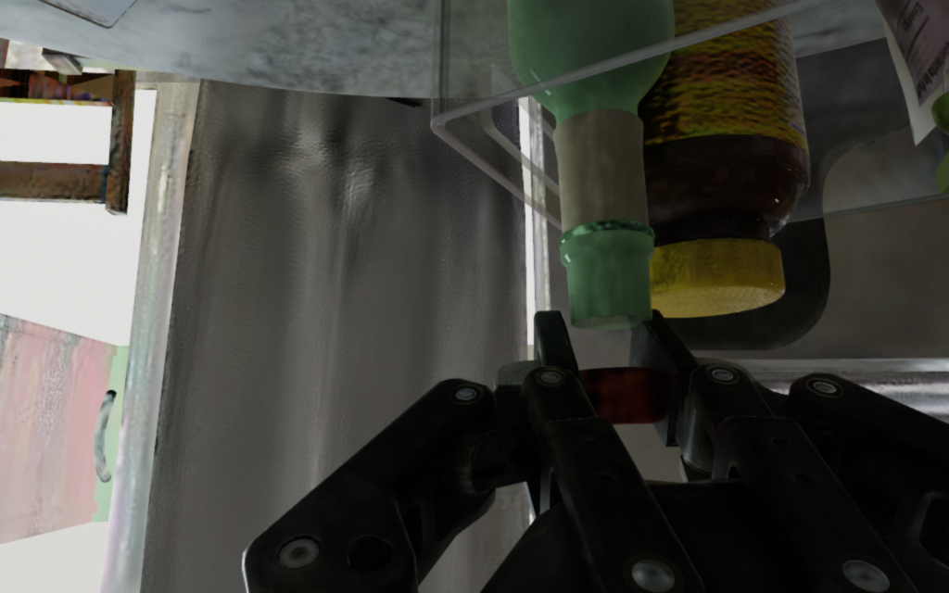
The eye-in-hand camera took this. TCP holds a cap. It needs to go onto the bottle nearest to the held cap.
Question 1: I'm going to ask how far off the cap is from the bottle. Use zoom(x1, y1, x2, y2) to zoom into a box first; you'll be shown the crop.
zoom(530, 280, 730, 480)
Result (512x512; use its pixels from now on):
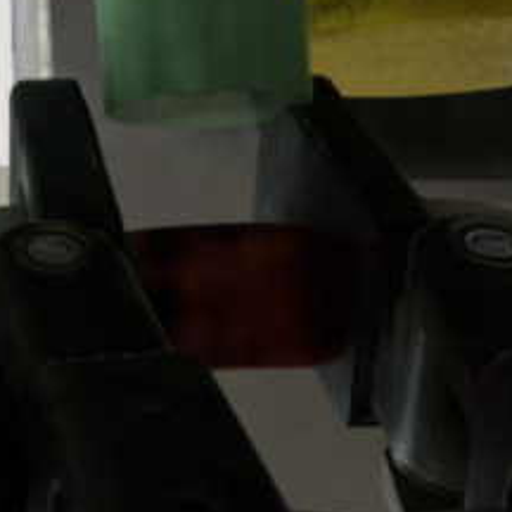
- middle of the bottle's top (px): [207, 111]
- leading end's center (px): [194, 236]
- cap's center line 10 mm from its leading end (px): [202, 337]
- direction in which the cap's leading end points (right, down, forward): [-0.03, -0.97, 0.23]
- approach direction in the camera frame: [-0.01, -0.97, 0.23]
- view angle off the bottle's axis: 80 degrees
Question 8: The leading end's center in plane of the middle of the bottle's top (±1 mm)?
no
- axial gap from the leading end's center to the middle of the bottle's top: 13.6 mm
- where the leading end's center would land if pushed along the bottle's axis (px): [186, 104]
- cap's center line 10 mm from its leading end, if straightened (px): [200, 337]
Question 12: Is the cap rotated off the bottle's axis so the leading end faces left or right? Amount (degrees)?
1 degree left
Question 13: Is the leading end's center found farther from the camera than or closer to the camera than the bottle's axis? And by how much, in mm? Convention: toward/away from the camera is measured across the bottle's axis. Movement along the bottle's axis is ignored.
4.9 mm closer
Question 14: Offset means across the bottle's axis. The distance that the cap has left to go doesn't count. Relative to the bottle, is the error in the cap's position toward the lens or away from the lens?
Toward the lens
